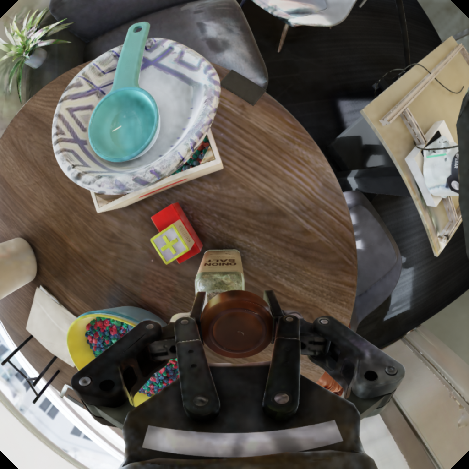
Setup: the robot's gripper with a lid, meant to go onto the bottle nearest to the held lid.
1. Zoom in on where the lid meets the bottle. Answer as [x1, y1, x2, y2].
[150, 240, 320, 410]
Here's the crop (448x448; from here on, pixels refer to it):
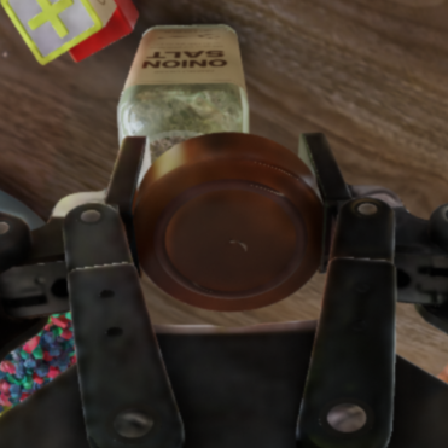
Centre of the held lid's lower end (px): (229, 213)
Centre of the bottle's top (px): (182, 187)
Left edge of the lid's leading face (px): (134, 211)
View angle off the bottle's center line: 32°
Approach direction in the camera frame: [-0.02, -0.21, 0.98]
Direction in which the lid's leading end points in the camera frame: [-0.02, -0.20, 0.98]
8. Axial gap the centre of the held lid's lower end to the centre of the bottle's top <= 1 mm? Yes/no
No
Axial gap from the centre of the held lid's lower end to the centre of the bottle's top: 31.7 mm
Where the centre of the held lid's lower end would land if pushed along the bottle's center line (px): (225, 152)
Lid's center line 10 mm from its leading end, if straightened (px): (230, 238)
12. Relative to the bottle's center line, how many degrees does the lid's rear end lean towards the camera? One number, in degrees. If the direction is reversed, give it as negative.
1
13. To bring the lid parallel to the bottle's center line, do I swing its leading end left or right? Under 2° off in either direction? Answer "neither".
neither
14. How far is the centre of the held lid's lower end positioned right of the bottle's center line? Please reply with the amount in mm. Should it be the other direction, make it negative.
12.6
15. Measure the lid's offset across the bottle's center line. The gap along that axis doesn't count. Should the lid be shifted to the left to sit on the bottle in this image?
Yes
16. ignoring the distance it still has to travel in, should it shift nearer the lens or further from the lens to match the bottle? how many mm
further from the lens, 12.3 mm
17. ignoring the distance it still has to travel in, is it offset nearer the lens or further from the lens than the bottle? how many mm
nearer the lens, 12.3 mm
